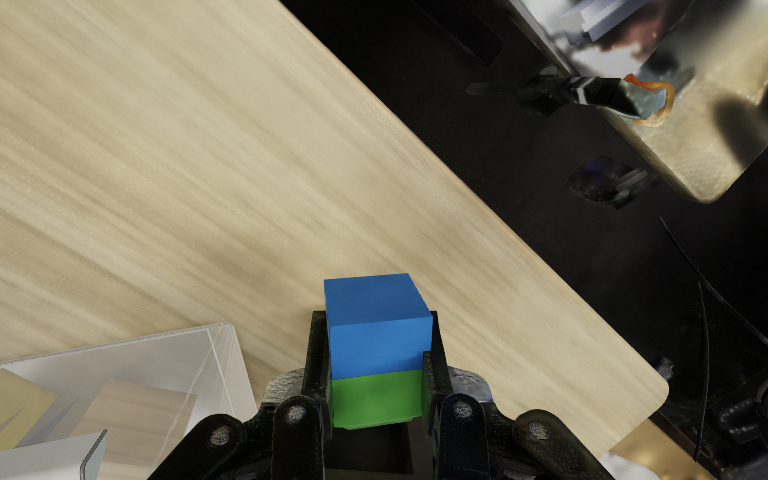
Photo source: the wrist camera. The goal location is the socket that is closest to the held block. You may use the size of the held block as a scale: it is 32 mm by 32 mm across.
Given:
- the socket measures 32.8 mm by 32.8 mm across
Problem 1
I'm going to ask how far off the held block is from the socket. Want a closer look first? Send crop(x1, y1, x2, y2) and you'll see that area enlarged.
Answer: crop(240, 210, 510, 480)
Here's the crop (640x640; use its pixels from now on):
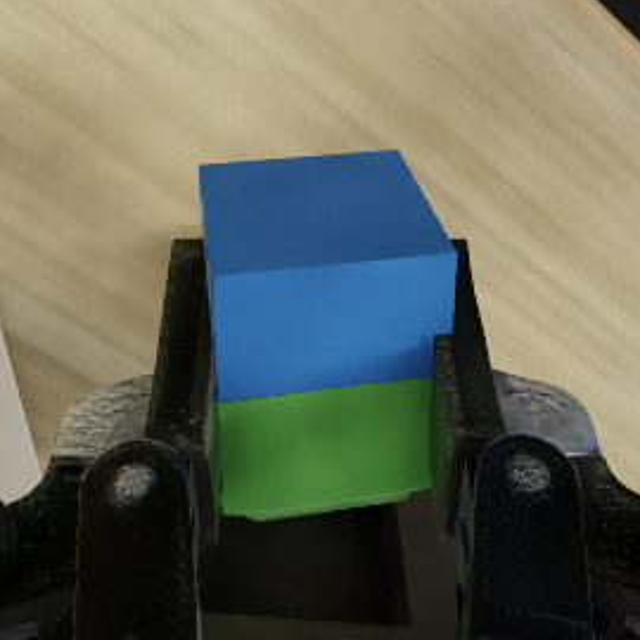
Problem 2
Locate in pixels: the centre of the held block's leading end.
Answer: (317, 447)
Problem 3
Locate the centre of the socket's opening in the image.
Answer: (303, 531)
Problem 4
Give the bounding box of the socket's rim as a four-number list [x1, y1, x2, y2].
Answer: [193, 451, 411, 627]
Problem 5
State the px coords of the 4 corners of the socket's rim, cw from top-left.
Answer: (212, 451), (391, 467), (411, 627), (193, 611)
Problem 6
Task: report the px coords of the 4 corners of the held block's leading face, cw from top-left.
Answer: (226, 401), (381, 382), (422, 500), (240, 526)
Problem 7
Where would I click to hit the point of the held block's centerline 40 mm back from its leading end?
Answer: (317, 226)
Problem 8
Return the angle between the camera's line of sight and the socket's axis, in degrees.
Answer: 45°
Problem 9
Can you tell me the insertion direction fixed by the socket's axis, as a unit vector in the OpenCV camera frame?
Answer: [-0.15, 0.93, 0.34]
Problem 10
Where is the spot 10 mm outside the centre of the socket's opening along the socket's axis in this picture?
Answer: (311, 484)
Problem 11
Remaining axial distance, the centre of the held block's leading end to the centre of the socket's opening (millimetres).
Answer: 17.7 mm
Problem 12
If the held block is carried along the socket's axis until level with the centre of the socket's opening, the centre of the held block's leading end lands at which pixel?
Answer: (302, 533)
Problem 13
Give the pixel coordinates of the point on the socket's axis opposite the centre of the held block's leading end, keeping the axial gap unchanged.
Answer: (318, 446)
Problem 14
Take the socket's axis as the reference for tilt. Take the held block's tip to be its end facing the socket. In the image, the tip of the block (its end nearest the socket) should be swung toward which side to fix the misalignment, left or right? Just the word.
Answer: left
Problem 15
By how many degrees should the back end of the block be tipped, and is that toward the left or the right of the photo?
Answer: 8°, toward the right.
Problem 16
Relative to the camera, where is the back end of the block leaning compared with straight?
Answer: Toward the camera
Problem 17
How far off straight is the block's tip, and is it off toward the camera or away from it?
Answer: 2°, away from the camera
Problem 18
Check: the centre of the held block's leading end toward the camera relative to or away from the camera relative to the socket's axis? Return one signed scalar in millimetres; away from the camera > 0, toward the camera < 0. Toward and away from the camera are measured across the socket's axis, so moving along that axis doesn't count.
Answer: -0.4
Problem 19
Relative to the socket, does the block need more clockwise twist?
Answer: Yes.
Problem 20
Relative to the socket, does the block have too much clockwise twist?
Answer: No.
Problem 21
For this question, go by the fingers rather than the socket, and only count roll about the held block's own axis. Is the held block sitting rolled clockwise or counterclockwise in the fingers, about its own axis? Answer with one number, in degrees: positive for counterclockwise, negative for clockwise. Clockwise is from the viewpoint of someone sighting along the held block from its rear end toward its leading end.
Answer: 9
